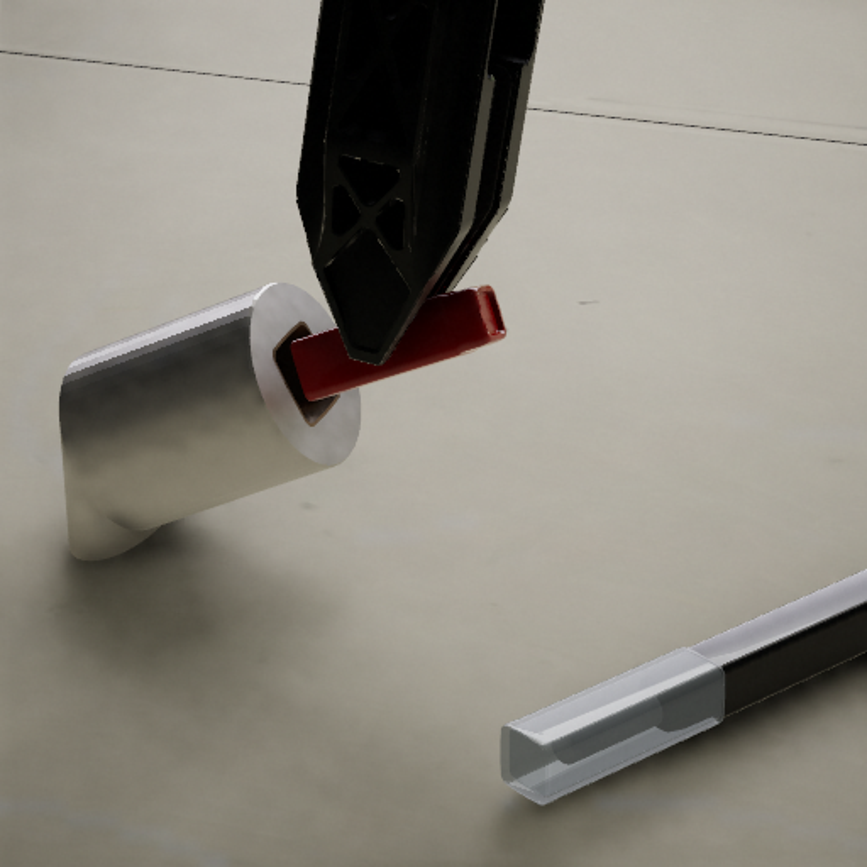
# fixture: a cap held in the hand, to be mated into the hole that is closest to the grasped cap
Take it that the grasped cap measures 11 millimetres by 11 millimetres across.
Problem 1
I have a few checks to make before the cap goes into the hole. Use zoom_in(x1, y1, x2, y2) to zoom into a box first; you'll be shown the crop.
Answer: zoom_in(200, 120, 570, 490)
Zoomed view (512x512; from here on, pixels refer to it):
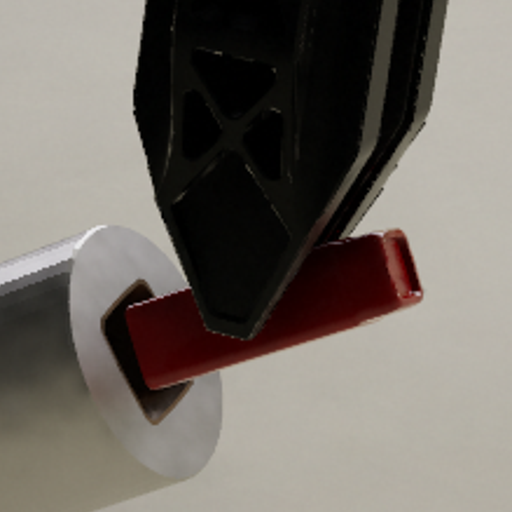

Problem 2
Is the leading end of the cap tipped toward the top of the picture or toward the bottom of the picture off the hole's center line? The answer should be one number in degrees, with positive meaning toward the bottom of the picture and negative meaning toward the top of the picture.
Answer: -2

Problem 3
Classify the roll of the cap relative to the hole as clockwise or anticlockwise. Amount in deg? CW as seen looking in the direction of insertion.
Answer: 18° clockwise

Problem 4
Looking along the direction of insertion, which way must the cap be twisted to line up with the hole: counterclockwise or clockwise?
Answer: counterclockwise

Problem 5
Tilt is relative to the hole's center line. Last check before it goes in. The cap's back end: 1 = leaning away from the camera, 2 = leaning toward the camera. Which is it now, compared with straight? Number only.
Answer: 1

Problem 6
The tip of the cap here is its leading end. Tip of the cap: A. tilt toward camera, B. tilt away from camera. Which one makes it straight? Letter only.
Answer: B

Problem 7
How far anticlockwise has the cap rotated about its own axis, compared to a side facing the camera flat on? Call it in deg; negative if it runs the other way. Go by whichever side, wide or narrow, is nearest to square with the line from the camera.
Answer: -1

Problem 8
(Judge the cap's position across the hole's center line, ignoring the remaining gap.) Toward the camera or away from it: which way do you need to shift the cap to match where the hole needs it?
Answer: Away

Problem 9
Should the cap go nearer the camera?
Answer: No

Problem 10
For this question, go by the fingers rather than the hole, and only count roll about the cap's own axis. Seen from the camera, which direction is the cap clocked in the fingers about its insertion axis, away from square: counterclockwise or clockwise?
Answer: clockwise

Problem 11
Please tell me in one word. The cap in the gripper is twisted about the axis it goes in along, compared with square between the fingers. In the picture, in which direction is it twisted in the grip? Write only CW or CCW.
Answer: CW

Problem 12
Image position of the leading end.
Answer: [152, 345]

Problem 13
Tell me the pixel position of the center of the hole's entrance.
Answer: [147, 351]

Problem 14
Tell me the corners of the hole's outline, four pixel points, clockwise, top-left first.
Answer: [143, 277], [195, 377], [152, 426], [98, 324]

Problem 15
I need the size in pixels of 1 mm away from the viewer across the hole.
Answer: 4.0

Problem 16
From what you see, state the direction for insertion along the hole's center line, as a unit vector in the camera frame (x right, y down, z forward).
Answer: [-0.83, 0.28, 0.48]

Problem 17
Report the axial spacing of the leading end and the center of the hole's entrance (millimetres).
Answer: 4.8

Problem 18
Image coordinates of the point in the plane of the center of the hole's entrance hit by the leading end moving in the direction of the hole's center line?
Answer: [121, 356]

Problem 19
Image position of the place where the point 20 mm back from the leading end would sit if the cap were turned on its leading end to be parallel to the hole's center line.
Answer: [285, 297]

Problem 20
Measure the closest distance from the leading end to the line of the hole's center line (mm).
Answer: 6.5
